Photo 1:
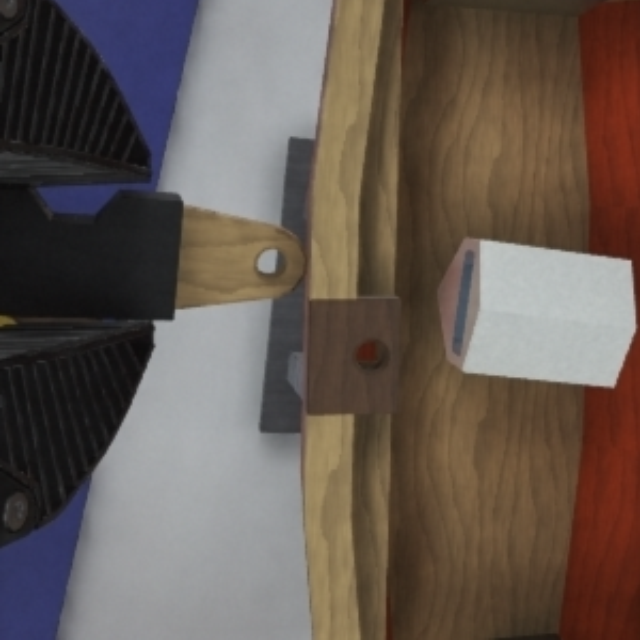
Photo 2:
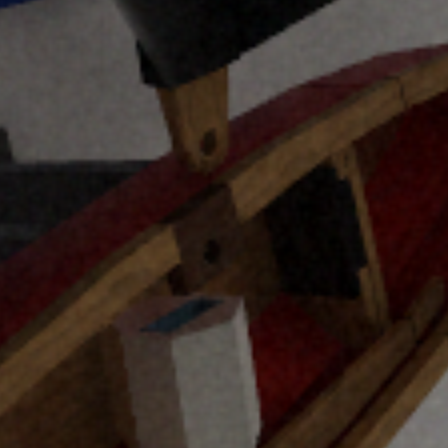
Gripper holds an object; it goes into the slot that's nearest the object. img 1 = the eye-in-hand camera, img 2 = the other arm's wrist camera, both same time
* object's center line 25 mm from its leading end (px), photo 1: (169, 256)
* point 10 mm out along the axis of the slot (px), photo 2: (175, 275)
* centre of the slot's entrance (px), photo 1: (463, 302)

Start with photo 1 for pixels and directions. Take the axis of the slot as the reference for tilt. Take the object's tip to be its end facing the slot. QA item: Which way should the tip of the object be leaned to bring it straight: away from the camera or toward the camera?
The tip should be leaned 6.9° toward the camera.

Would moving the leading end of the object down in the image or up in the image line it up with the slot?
down

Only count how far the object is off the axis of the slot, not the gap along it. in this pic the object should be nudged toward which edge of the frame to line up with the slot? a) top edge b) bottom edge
b
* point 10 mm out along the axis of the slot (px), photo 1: (417, 296)
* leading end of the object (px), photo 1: (305, 263)
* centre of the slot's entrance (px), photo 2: (182, 315)
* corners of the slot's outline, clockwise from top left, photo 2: (145, 328), (193, 300), (218, 302), (170, 331)
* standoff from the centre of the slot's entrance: 34.8 mm
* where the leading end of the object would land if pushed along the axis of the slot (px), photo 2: (229, 312)
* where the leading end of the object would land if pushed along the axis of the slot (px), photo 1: (477, 285)
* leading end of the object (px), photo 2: (205, 169)
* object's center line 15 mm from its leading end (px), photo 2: (197, 108)

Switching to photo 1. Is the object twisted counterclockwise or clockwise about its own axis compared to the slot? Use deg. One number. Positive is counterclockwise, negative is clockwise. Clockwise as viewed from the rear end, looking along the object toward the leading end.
-8.6

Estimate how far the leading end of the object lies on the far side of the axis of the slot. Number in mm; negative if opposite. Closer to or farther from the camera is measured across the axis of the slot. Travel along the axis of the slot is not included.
-11.4

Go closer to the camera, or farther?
Farther.

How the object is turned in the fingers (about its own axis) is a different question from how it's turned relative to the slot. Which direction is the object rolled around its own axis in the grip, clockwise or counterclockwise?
clockwise

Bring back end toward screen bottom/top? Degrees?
Toward screen top, 4.3°

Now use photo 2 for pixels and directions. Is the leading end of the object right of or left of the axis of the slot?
right

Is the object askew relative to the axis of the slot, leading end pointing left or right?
left

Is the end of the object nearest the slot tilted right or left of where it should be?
left
